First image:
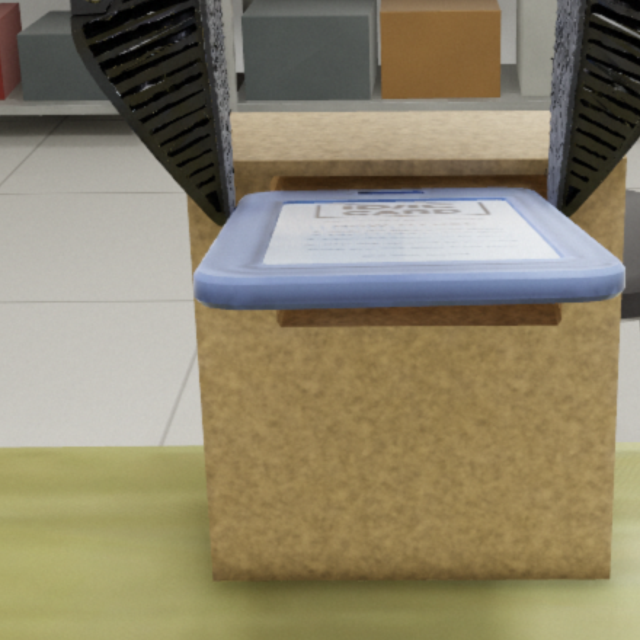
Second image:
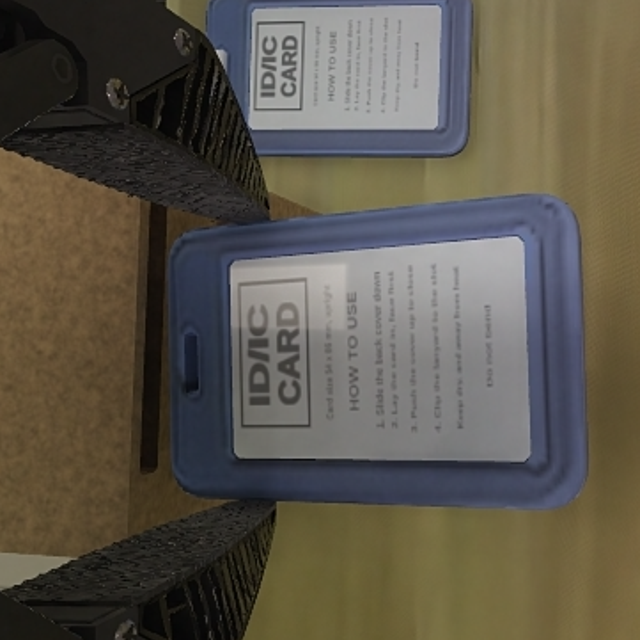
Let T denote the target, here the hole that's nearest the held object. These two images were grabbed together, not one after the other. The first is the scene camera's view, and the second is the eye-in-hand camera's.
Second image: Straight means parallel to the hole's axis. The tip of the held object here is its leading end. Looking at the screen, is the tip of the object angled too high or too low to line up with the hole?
Too low
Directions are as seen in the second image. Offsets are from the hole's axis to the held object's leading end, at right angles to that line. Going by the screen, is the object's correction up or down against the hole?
The correction is up on the screen.
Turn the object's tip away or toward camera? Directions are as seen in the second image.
toward
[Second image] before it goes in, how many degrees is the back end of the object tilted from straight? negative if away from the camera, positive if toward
+12°
